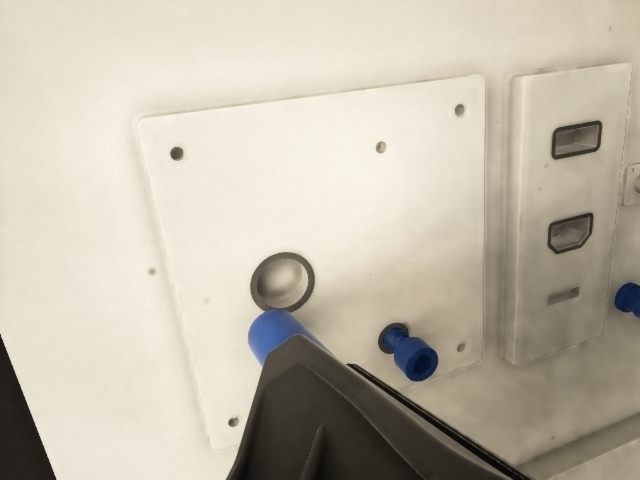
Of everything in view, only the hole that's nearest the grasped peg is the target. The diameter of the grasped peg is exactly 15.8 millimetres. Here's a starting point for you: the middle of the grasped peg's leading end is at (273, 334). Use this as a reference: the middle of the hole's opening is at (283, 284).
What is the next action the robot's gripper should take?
Swing the grasped peg's tail end 3° to the left and 5° toward the bottom of the picture, pivoting on its leading end. Move the grasped peg 7.0 mm to the right and 9.4 mm toward the top of the picture. Then push it straight in.
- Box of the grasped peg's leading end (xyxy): [247, 308, 298, 359]
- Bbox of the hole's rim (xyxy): [256, 258, 308, 308]
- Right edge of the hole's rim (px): (309, 280)
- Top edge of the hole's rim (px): (282, 258)
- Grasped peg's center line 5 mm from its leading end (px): (279, 340)
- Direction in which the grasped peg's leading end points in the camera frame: [-0.39, -0.19, 0.90]
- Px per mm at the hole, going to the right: 3.1
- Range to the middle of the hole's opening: 15.0 cm
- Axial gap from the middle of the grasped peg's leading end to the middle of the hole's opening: 13.8 mm
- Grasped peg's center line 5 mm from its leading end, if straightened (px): (278, 342)
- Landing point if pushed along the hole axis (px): (262, 314)
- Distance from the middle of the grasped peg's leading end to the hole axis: 11.8 mm
